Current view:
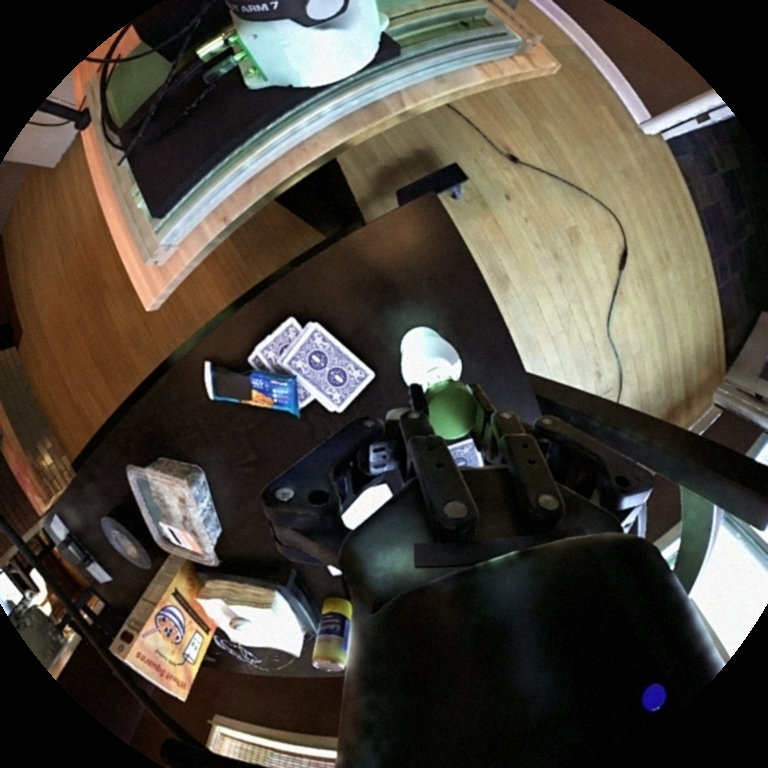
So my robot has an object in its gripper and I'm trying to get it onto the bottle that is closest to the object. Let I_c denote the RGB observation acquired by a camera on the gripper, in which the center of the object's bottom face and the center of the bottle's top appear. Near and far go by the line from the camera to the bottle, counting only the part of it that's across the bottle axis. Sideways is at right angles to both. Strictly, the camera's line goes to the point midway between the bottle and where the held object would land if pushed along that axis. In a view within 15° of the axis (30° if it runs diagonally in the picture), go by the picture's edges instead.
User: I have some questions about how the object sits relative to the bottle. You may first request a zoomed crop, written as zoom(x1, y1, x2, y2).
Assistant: zoom(370, 340, 470, 440)
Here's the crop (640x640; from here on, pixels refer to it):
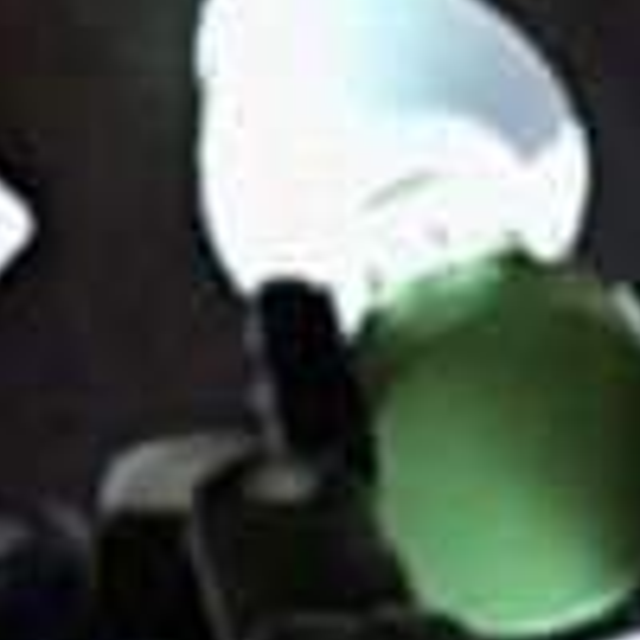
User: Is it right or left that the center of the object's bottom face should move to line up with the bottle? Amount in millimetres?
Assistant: 0.8 mm right
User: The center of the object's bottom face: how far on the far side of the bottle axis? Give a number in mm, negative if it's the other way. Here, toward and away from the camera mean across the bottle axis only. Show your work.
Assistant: Leading end at [490, 406], bottle at [475, 351]
Gap along the axis ≈ 23.6 mm
Pushed straight on, it lands at [450, 316]
Its miss has a component of 41.8 px closer to the camera
Scale that way ≈ 9.9 px/mm
Offset = 41.8 / 9.9 = 4.2 mm
Final answer: -4.2
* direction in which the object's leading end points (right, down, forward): [0.03, -0.29, 0.96]
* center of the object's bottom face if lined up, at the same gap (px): [518, 445]
